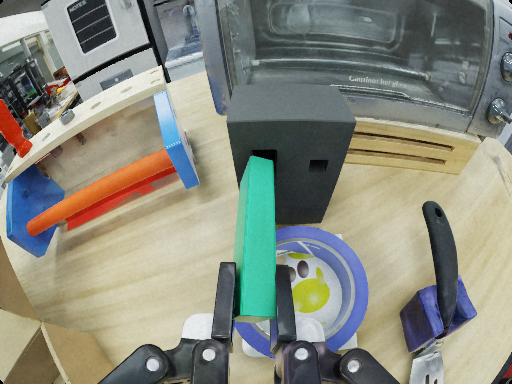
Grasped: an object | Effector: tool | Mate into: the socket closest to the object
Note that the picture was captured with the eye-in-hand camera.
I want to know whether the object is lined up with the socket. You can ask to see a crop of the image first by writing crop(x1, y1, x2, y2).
crop(150, 100, 400, 350)
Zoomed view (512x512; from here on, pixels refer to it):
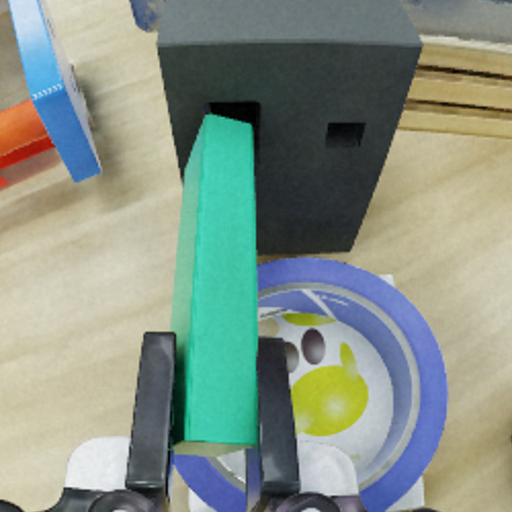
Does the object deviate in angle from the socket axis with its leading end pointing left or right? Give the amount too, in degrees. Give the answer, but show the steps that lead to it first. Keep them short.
Leading end at (216,150)
50 mm back along its center line: (210,291)
If it were straight, that would be at (213,296)
The difference has a component of 2.7 px left
At about 3.91 px/mm, that's 2.7 / 3.91 = 0.7 mm
Its rear end leans asin(0.7 / 50) = 1° that way, so its leading end points right
Answer: right, 1 degree
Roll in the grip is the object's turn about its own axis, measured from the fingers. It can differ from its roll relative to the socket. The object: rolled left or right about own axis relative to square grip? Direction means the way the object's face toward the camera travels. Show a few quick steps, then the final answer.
Across its leading end, its midline runs from (193,144) to (239,155)
Square in the fingers, that would run from (193,148) to (240,151)
So it's rolled about 13° right
Answer: right
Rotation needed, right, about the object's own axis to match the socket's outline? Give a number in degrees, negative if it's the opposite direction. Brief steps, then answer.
Across its leading end, its midline runs from (193,144) to (239,155)
Matched to the socket, that would run from (193,150) to (240,149)
So it's rolled about 19° right
Answer: -19
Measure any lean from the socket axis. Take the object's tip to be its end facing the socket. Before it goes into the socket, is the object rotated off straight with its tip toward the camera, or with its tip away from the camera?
It's rotated with its tip away from the camera.
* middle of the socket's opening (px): (232,137)
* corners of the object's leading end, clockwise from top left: (205,112), (254,124), (225,182), (183,173)
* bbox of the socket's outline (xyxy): [202, 101, 261, 167]
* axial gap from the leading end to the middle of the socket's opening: 5.5 mm
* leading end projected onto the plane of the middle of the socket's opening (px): (217,137)
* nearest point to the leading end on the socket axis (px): (233,149)
